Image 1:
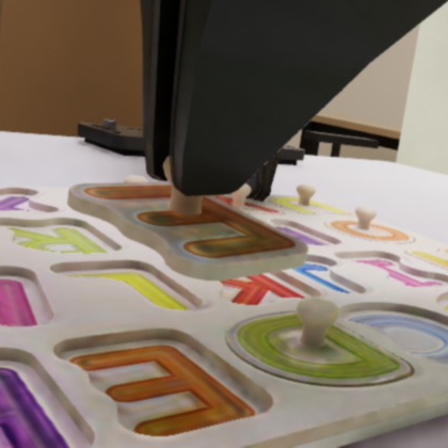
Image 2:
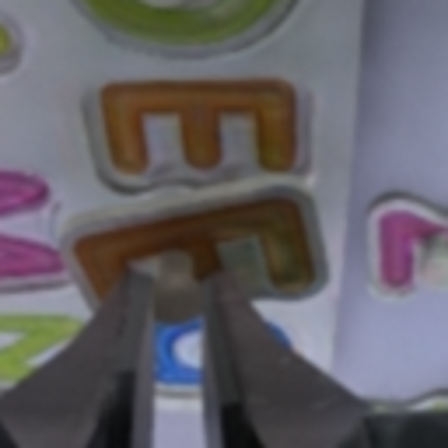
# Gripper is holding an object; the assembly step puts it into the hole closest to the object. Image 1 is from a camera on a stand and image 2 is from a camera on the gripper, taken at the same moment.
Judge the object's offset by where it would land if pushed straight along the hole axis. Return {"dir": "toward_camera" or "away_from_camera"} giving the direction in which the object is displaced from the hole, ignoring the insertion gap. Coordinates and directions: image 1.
{"dir": "toward_camera"}

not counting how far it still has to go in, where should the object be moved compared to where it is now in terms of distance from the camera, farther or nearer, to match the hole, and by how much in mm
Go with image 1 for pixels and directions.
farther, 1.5 mm

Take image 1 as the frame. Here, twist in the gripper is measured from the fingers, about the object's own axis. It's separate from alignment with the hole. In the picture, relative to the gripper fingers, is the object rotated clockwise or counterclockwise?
It's rotated counterclockwise.

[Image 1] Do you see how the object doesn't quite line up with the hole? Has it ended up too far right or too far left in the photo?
It's ended up too far right.

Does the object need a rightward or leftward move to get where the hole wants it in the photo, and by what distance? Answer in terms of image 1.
Leftward, 1.3 mm

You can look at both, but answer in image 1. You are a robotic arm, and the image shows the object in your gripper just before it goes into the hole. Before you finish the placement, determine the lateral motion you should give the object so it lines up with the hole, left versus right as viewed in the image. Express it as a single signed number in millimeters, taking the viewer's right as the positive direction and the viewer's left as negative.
-1.3 mm

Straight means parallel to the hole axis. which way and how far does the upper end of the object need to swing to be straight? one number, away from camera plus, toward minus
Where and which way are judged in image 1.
+5°

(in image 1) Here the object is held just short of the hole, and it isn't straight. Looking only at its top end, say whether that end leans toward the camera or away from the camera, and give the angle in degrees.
Toward the camera, 5°

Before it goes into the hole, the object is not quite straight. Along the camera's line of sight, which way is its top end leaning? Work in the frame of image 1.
Toward the camera

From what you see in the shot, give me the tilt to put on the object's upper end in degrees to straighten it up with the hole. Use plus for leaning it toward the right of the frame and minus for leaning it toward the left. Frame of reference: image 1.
-3°

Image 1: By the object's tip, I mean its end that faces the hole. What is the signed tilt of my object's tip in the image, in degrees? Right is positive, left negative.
-3°

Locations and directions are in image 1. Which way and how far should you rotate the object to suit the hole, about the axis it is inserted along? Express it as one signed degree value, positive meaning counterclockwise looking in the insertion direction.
-9°

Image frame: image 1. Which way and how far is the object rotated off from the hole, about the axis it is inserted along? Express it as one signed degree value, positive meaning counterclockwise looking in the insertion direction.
+9°
